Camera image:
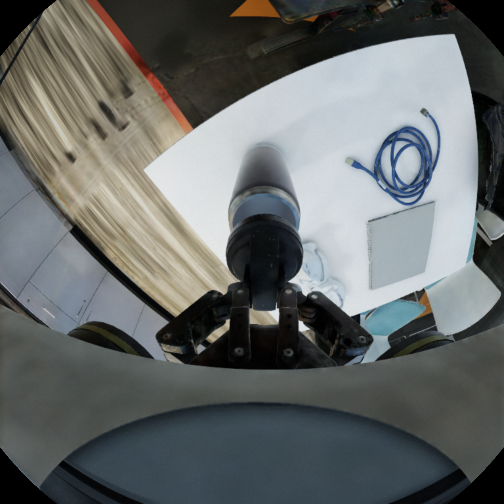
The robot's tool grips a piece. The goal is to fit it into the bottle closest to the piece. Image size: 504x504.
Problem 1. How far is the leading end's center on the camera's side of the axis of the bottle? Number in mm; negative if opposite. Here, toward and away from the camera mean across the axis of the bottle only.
-10
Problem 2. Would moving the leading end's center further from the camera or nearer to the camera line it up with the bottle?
Nearer
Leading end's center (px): (264, 241)
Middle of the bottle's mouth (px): (264, 225)
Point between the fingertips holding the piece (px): (264, 272)
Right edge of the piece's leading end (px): (296, 241)
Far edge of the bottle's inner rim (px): (264, 250)
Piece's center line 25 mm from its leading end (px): (264, 257)
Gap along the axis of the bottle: 16 mm
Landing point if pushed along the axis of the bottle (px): (264, 232)
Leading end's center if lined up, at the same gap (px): (264, 234)
